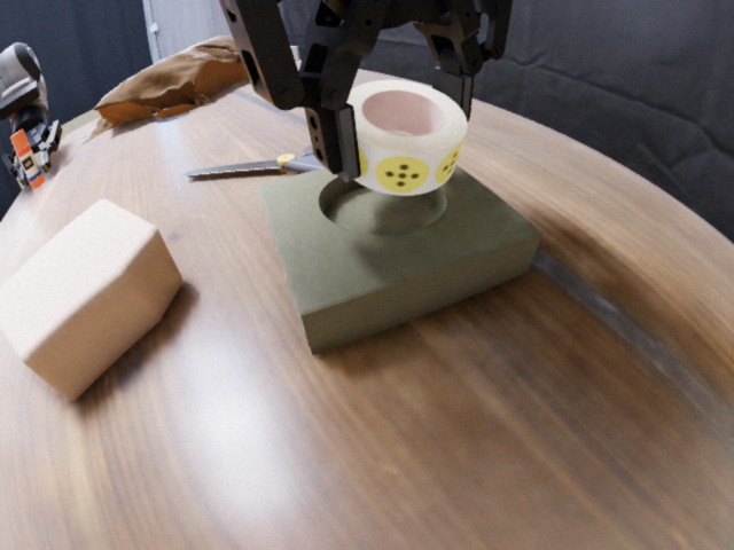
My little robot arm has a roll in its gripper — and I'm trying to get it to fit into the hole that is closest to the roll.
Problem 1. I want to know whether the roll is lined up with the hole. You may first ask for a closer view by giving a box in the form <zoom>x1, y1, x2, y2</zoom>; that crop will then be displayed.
<zoom>280, 50, 560, 330</zoom>
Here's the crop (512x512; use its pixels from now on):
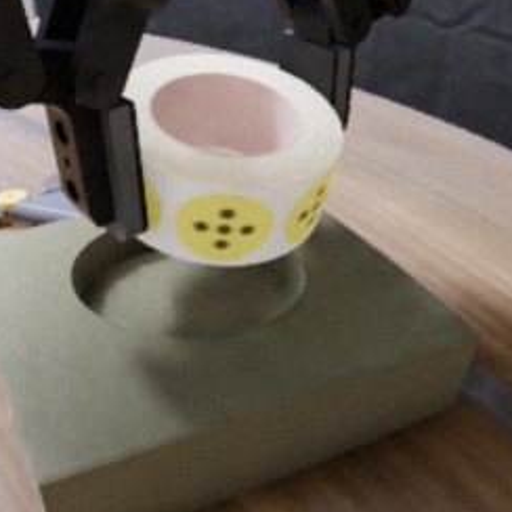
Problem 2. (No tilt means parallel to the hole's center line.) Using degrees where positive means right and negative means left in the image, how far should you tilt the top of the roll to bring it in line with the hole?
-5°
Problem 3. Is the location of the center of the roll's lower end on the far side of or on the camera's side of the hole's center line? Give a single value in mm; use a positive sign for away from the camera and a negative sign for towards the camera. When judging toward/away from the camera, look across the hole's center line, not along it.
+16.3
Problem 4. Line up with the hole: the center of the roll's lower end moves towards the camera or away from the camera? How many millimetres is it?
towards, 16.3 mm
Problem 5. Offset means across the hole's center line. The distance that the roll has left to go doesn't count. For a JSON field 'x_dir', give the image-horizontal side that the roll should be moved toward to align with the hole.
left
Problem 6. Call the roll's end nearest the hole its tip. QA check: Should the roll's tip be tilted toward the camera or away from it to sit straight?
The tip should be tilted 18° toward the camera.
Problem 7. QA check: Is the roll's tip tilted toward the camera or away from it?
The tip is tilted 18° away from the camera.
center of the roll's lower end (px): [214, 186]
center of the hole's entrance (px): [188, 265]
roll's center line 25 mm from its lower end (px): [224, 117]
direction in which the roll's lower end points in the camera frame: [-0.05, 0.45, 0.89]
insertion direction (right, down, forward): [0.02, 0.70, 0.71]
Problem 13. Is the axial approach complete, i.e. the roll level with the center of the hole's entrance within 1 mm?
no
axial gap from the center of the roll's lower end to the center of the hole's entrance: 18.0 mm
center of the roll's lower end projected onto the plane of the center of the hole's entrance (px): [212, 239]
